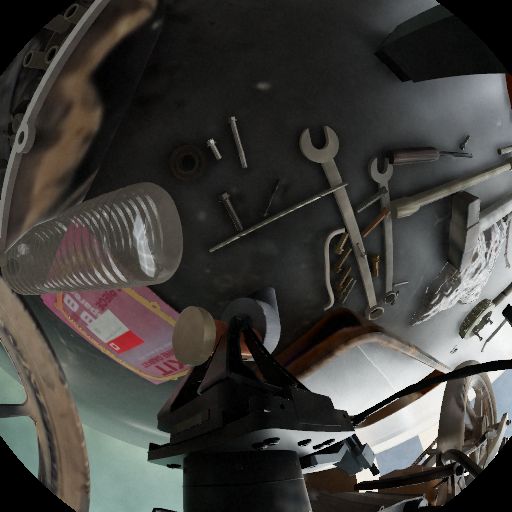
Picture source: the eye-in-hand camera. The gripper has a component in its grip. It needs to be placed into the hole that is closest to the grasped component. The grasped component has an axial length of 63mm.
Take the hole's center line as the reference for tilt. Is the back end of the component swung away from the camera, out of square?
Yes

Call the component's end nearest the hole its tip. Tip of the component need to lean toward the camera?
No

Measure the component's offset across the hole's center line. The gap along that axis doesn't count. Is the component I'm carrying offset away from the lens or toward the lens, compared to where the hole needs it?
It's offset toward the lens.

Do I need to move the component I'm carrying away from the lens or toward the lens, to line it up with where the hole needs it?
I need to move it away from the lens.

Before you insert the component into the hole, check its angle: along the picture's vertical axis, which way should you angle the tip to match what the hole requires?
Up

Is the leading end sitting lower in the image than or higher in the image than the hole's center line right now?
Lower

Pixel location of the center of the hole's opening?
(240, 328)

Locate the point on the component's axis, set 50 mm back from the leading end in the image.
(201, 335)

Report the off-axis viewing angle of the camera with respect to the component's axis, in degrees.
42°

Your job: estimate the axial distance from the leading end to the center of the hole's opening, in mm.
3.7 mm

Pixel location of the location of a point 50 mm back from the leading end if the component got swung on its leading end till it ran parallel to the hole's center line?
(202, 338)

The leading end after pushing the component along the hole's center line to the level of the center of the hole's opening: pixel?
(253, 343)

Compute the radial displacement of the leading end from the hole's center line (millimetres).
21.3 mm
